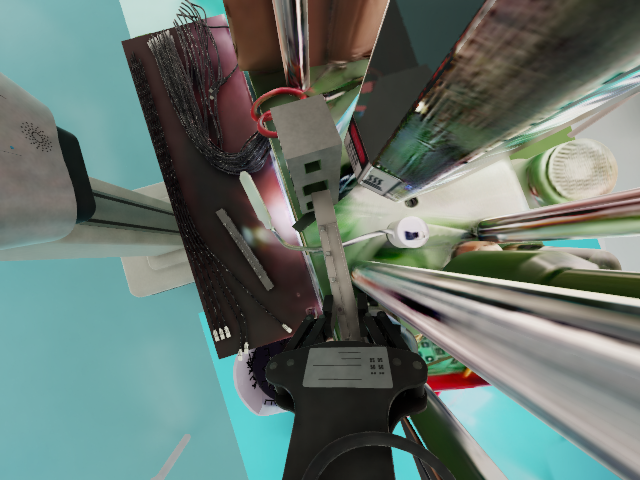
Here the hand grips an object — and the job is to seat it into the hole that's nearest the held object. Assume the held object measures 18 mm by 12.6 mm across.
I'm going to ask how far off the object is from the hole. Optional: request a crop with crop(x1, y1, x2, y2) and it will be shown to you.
crop(250, 170, 380, 300)
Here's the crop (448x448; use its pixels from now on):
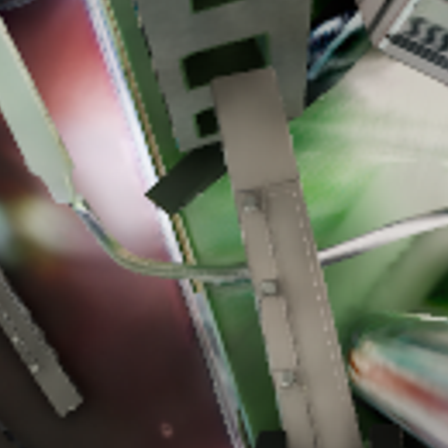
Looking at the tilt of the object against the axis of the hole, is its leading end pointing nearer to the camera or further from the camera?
nearer
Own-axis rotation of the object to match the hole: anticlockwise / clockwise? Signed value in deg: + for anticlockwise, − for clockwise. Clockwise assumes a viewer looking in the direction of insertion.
1
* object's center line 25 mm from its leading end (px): [260, 164]
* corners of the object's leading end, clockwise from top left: [209, 77], [274, 64], [273, 83], [211, 95]
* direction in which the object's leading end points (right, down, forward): [-0.20, -0.96, 0.21]
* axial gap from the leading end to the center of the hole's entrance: 7.1 mm
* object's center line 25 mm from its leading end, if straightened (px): [269, 159]
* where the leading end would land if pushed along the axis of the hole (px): [234, 59]
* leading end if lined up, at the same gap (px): [233, 83]
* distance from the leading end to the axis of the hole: 2.5 mm
